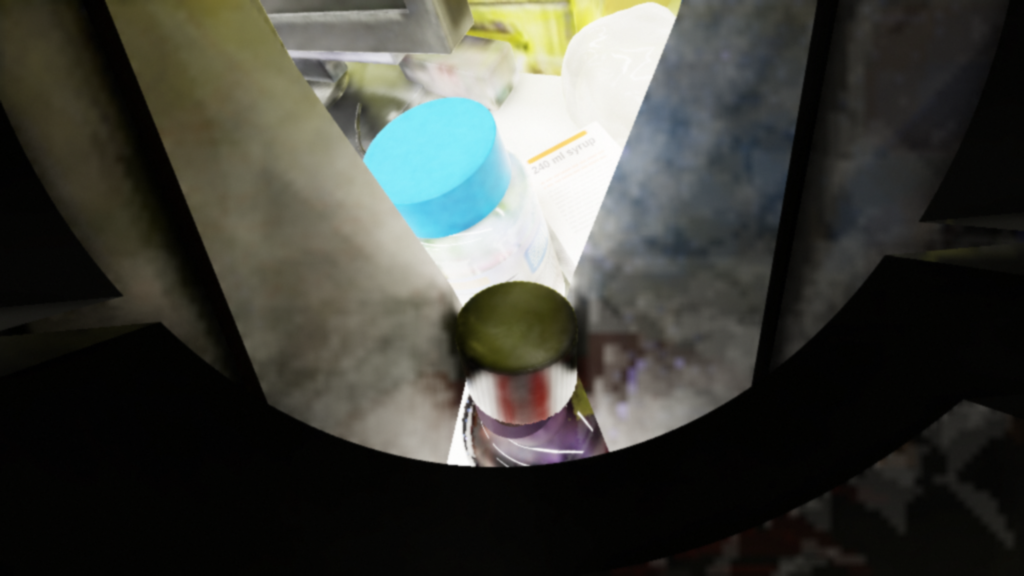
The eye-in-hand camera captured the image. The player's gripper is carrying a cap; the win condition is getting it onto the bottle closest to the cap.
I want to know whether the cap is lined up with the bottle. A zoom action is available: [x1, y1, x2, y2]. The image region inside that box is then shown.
[420, 300, 620, 500]
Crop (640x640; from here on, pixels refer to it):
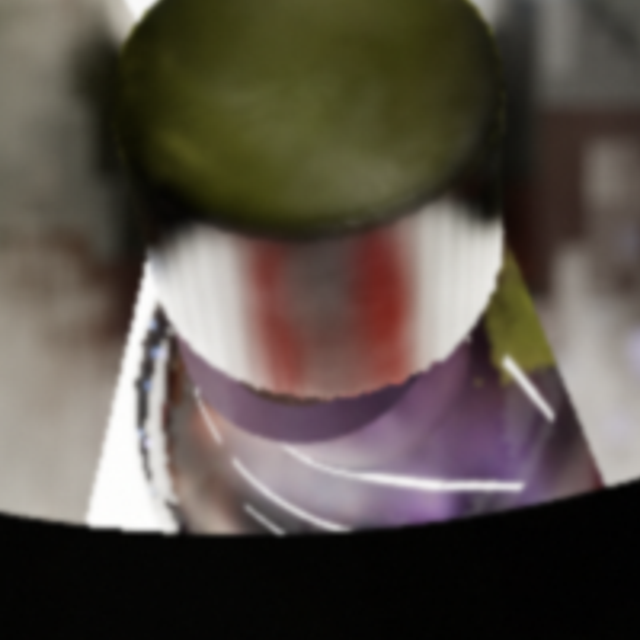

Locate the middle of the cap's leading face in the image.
(324, 237)

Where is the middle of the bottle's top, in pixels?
(305, 301)

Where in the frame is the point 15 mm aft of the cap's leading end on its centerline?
(312, 114)

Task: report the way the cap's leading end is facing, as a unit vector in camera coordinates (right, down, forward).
[0.08, 0.71, 0.70]

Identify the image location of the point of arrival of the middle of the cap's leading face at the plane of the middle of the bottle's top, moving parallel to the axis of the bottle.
(345, 262)

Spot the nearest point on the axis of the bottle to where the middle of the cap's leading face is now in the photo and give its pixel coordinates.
(282, 278)

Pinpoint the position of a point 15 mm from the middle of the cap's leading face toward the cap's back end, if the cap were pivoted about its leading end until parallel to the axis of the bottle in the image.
(269, 171)

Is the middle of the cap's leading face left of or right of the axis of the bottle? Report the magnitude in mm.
3.4 mm right

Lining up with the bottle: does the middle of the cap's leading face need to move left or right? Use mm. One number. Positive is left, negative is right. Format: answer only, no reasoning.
3.4

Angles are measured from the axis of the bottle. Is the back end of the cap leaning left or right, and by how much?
Right, 11°

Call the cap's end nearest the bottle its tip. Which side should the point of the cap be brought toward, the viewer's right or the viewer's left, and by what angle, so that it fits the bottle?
The viewer's right, 11°

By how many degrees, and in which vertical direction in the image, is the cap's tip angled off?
16° down

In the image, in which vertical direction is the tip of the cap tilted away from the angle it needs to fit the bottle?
Down

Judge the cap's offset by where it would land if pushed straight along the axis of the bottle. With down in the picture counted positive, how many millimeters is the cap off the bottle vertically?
-2.9 mm
